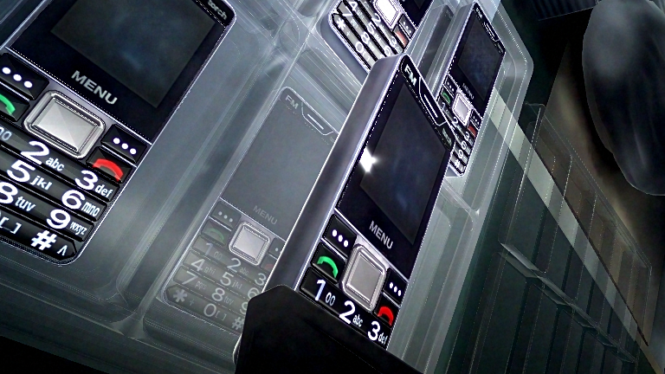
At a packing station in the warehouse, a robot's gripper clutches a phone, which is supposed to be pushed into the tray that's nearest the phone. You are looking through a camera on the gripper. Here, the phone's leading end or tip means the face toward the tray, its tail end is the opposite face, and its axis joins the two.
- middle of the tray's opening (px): [303, 215]
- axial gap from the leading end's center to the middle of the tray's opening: 0.0460 m
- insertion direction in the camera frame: [-0.64, 0.01, 0.76]
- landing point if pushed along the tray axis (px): [280, 216]
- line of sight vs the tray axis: 36 degrees
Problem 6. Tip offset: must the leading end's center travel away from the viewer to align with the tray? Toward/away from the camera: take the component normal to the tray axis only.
yes
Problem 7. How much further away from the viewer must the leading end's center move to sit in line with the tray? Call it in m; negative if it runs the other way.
0.0123
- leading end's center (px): [351, 222]
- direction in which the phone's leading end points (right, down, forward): [-0.74, 0.00, 0.67]
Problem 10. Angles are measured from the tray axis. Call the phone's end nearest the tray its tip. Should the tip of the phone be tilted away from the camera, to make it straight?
Yes
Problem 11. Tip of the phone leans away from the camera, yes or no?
No
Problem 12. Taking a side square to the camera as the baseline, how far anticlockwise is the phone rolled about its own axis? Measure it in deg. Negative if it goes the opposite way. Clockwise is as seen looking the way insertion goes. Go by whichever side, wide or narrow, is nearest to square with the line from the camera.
-28
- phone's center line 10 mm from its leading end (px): [374, 224]
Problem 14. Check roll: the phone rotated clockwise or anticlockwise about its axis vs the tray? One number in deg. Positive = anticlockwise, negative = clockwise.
-1
